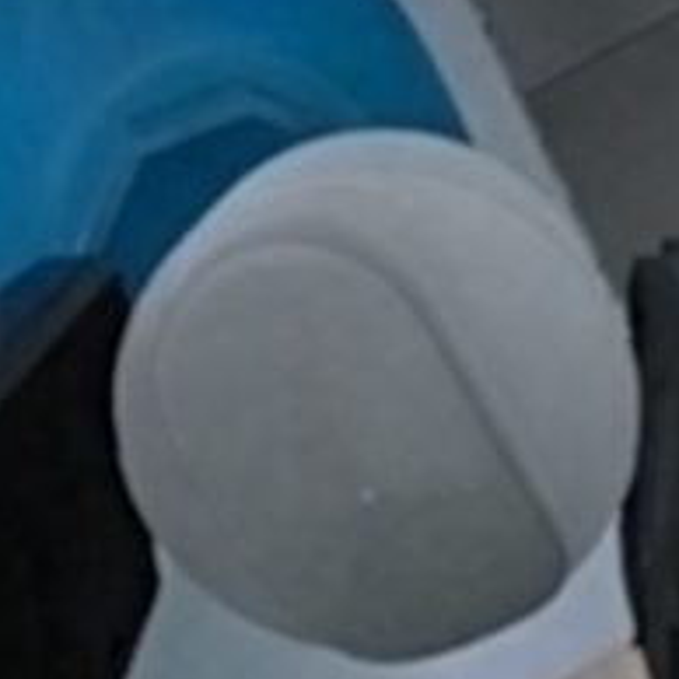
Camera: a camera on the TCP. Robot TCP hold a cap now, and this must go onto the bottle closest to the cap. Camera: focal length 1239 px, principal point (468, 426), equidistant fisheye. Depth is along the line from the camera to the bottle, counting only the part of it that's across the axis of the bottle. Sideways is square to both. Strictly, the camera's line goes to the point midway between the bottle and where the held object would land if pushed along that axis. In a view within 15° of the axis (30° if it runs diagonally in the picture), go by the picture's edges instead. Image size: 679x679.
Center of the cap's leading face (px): (384, 347)
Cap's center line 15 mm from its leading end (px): (374, 427)
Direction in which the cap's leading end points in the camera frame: [-0.02, -0.39, 0.92]
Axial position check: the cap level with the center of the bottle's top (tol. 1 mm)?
No
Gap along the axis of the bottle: 13.5 mm
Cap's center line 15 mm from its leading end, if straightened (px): (437, 429)
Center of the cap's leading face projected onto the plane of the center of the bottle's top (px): (348, 292)
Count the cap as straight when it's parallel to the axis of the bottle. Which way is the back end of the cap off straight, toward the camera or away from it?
Toward the camera, by 8°.
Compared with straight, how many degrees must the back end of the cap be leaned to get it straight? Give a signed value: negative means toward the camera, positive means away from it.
+8°
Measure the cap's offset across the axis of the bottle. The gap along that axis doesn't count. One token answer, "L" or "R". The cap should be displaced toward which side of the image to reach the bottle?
L
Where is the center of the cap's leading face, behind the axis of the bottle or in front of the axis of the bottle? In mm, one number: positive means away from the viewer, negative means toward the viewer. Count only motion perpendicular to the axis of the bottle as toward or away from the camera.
6.7
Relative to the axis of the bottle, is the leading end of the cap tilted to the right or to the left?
Right
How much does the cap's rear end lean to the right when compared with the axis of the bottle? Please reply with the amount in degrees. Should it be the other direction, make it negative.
-13
